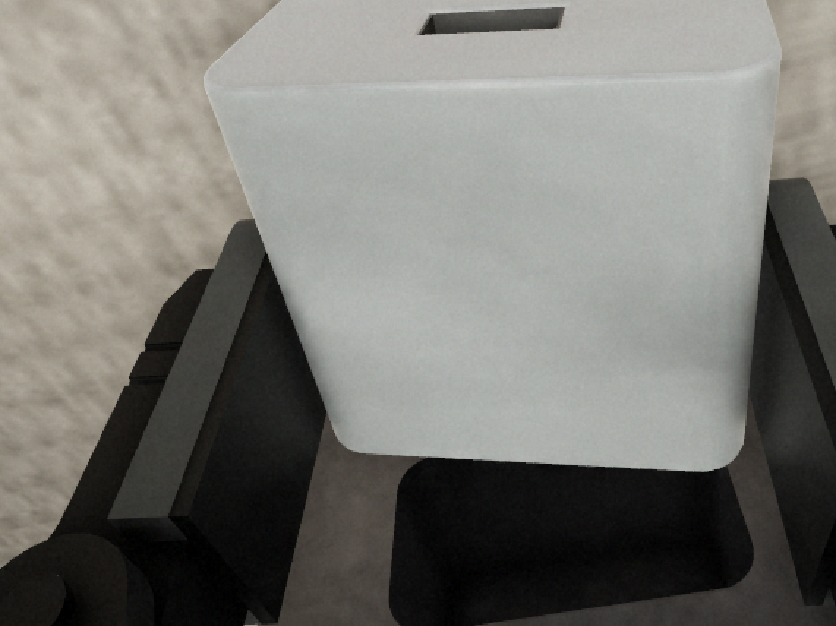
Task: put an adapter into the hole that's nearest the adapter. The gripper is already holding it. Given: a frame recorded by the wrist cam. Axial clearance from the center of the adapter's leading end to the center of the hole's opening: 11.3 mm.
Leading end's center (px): (546, 457)
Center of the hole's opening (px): (562, 515)
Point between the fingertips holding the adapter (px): (523, 278)
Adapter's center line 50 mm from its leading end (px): (505, 155)
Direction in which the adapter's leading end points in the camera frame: [0.10, 0.82, 0.57]
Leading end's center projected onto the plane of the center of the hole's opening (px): (557, 503)
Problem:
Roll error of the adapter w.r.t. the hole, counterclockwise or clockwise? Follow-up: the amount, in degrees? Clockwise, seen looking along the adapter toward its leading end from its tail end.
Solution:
Clockwise, 12 degrees
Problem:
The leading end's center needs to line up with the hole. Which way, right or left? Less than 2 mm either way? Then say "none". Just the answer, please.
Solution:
none
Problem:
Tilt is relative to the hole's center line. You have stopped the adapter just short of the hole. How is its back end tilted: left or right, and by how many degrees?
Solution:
Right, 3°
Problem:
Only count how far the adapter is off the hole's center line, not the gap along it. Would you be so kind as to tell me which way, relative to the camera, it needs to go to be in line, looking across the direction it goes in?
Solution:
Toward the camera
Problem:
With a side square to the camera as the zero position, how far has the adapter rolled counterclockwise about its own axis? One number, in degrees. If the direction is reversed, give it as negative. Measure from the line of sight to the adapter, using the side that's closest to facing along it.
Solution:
-13
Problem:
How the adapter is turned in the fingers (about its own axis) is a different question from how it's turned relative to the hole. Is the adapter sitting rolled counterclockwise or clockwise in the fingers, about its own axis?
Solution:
Clockwise
